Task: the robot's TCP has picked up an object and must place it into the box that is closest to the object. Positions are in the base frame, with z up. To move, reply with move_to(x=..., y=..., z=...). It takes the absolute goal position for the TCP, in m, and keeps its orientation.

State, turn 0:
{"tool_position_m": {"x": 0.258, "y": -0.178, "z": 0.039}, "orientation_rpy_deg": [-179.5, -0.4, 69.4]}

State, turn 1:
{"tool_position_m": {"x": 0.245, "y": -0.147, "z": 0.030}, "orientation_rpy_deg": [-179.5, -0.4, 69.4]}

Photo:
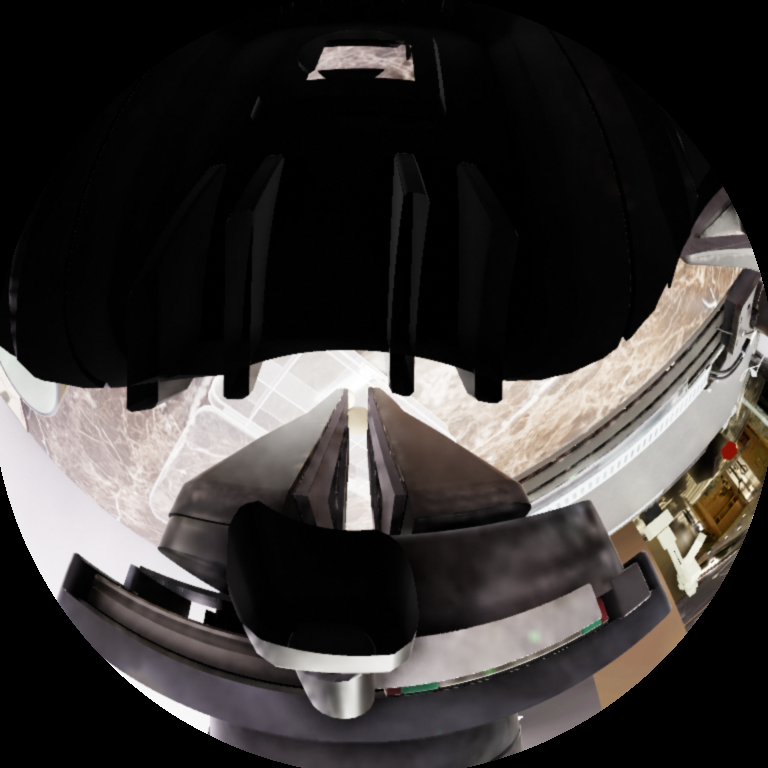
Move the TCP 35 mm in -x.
move_to(x=0.210, y=-0.147, z=0.030)
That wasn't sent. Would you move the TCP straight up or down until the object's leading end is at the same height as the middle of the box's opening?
move_to(x=0.245, y=-0.147, z=0.021)
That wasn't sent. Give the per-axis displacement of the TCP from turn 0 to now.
{"x": -0.013, "y": 0.031, "z": -0.009}
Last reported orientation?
[-179.5, -0.4, 69.4]
